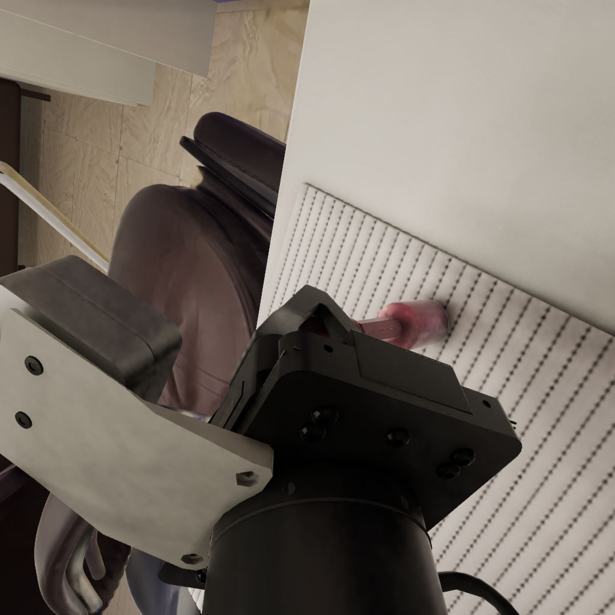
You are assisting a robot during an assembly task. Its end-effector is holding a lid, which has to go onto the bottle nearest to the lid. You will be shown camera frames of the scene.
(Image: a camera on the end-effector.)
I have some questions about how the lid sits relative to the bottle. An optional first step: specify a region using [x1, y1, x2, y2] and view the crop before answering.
[270, 270, 380, 380]
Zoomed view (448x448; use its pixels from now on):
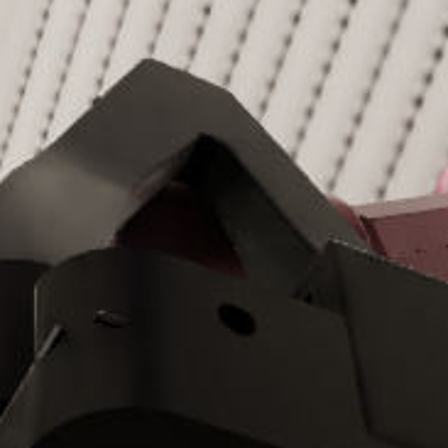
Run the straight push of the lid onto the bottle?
No. Swing the lid's back end 12° down in the image and 10° towards the camera, pivoting on its leading end. Then push it straight on.
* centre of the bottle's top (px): (345, 261)
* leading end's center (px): (328, 264)
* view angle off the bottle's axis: 40°
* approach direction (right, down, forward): [0.71, -0.07, 0.71]
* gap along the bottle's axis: 3.4 mm
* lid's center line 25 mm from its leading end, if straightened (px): (175, 291)
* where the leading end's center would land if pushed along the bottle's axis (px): (346, 261)
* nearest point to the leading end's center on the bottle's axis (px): (327, 264)
